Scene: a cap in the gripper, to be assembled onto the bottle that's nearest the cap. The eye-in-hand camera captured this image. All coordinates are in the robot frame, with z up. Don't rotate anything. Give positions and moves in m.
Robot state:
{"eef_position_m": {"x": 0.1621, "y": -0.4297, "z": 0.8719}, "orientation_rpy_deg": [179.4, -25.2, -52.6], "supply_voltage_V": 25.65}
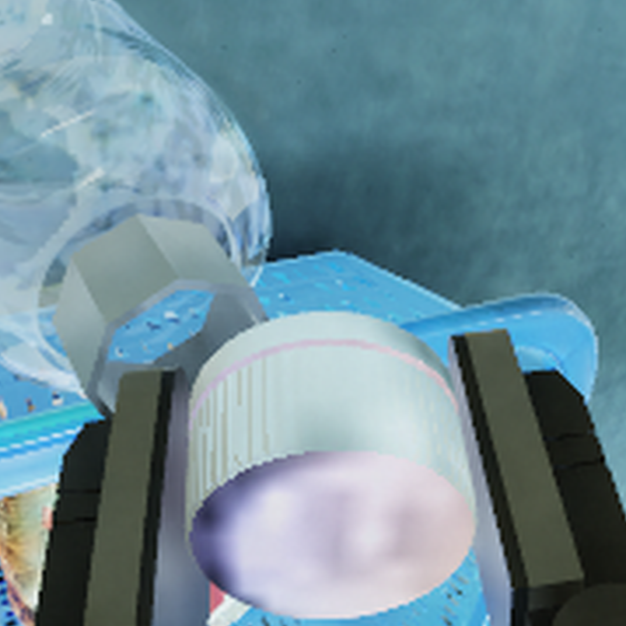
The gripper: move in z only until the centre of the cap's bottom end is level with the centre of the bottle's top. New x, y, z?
{"x": 0.1621, "y": -0.4297, "z": 0.8559}
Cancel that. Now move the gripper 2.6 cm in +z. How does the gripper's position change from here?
{"x": 0.0000, "y": 0.0000, "z": 0.0260}
